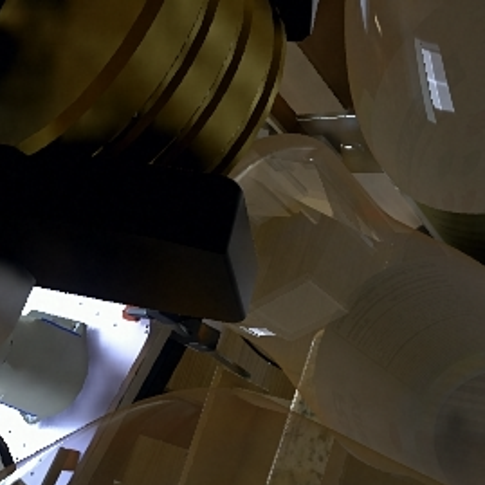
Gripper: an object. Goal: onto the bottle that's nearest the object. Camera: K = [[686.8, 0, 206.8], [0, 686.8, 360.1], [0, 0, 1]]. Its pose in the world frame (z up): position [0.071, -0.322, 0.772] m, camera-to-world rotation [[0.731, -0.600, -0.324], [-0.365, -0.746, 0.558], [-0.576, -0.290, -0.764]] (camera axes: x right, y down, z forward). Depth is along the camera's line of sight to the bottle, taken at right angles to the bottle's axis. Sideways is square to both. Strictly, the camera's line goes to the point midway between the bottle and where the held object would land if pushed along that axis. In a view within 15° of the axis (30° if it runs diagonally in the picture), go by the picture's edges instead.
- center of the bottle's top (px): [255, 225]
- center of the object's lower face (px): [169, 113]
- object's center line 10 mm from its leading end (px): [110, 61]
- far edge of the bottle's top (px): [203, 178]
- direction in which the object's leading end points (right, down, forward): [0.63, 0.34, 0.70]
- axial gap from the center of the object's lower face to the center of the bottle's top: 28.0 mm
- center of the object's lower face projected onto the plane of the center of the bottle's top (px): [282, 216]
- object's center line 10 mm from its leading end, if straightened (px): [114, 63]

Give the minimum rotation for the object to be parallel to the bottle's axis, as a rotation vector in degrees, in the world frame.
[5, 2, 0]

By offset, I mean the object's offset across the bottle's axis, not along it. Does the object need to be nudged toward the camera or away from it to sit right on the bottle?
Away from it

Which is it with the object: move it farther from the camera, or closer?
Move it farther from the camera, 3.2 mm.

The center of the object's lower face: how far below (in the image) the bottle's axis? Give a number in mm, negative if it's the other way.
-3.7

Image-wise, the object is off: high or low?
High

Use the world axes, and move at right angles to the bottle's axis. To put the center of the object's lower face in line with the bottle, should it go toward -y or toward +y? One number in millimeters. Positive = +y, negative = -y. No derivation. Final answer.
+2.4

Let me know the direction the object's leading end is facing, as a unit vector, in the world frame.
[0.03, -0.09, -1.00]

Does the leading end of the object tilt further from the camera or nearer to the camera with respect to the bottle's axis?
nearer
